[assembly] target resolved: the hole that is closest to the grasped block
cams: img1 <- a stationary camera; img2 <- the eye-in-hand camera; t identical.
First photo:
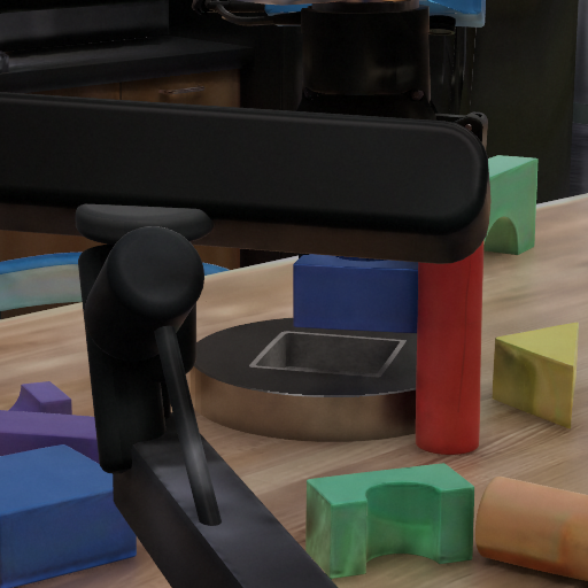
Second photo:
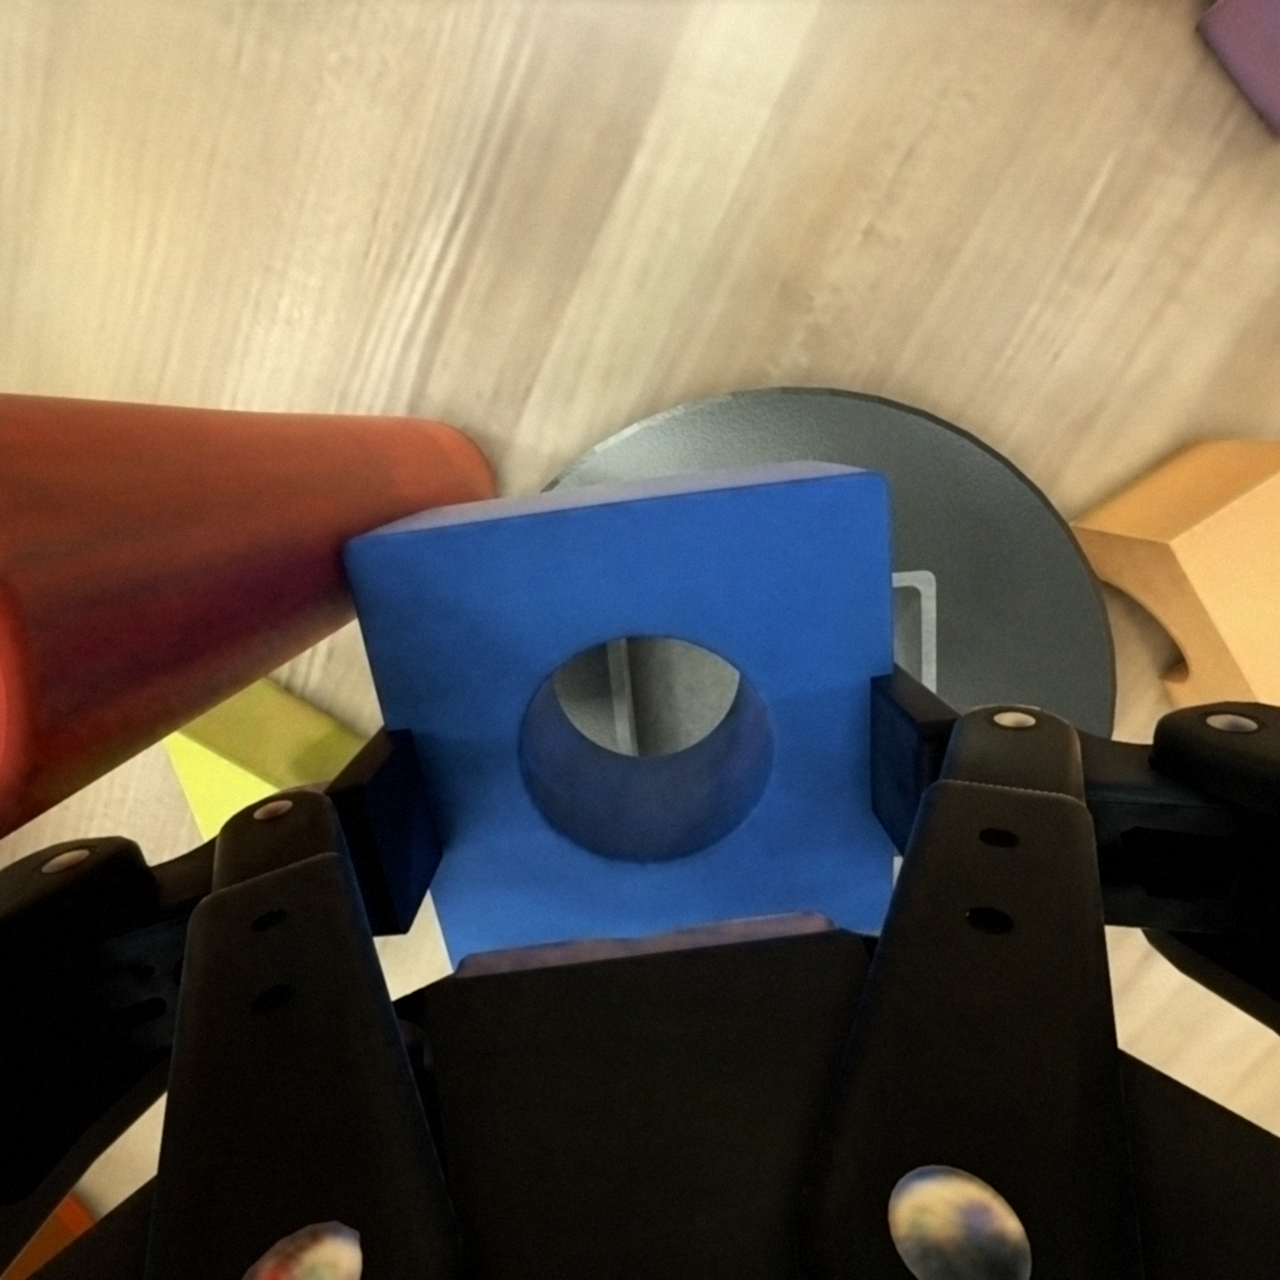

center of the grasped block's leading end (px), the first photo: [366, 316]
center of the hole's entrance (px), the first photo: [329, 353]
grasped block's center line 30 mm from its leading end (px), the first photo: [367, 268]
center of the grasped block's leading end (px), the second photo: [643, 670]
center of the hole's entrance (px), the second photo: [775, 739]
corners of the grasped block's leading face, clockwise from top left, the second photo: [420, 507], [820, 454], [837, 811], [496, 849]
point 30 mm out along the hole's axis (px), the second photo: [798, 794]
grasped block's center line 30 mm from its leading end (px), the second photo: [644, 734]
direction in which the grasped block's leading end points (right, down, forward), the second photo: [0.00, -0.30, 0.95]
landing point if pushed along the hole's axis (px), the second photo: [646, 627]
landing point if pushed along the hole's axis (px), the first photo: [365, 372]
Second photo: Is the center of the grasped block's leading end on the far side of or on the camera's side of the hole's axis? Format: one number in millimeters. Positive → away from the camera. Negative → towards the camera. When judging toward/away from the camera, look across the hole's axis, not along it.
-37.9
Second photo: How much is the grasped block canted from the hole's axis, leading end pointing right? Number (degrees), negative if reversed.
-1
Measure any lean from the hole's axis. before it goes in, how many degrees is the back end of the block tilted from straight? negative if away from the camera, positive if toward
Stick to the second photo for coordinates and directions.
-3°
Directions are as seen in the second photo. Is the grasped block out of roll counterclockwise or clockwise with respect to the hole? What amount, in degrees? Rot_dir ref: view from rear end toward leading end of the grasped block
counterclockwise, 1°
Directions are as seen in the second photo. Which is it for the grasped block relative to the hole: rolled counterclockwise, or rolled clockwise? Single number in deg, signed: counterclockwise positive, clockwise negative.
+1
